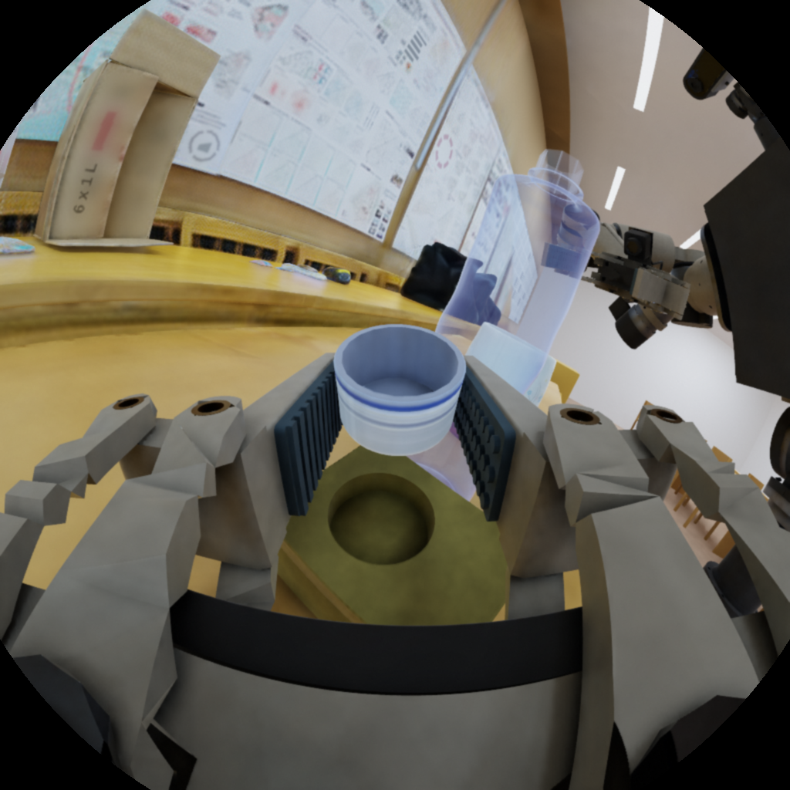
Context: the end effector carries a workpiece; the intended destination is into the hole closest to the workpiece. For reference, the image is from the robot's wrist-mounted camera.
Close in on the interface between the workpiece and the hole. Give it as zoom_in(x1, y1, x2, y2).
zoom_in(210, 280, 560, 630)
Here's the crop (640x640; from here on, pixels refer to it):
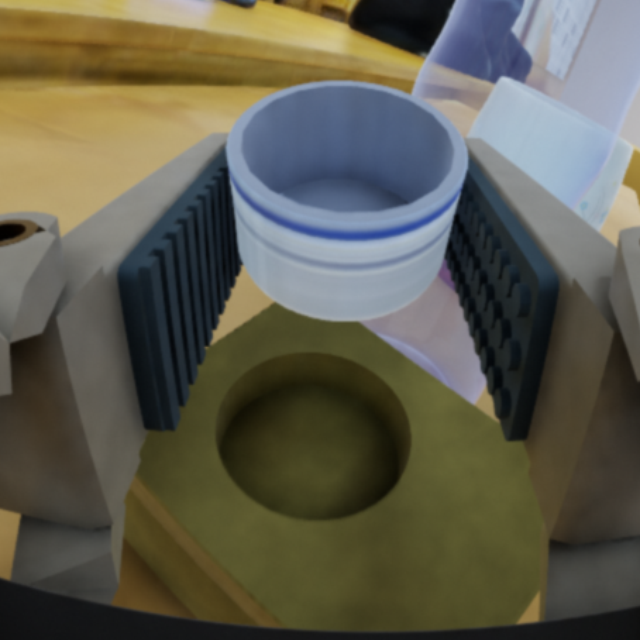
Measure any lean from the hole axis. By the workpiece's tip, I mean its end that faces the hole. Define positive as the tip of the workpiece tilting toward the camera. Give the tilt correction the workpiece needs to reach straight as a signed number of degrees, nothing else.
4
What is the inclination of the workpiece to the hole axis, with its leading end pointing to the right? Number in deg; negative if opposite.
3
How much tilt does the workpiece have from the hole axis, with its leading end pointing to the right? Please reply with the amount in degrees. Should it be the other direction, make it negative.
3
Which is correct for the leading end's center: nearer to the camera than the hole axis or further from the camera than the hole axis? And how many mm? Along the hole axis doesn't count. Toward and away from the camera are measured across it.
further, 15 mm
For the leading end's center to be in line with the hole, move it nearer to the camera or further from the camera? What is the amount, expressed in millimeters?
nearer, 15 mm
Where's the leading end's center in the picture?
(341, 244)
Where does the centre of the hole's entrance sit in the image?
(314, 429)
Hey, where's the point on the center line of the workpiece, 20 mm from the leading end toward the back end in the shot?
(347, 144)
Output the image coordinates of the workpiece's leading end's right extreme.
(441, 255)
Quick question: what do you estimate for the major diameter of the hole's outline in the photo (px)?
197 px
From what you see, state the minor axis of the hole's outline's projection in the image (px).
167 px
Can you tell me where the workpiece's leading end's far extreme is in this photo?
(350, 180)
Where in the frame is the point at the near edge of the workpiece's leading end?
(328, 325)
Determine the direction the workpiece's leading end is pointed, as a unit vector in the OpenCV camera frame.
[-0.04, 0.74, 0.68]
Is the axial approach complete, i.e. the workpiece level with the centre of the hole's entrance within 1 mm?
no
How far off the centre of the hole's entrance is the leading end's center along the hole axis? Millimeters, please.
34 mm
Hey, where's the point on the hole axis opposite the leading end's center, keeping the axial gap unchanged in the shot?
(333, 313)
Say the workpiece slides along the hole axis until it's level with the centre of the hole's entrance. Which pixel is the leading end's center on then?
(321, 366)
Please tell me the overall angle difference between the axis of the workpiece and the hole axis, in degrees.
5°
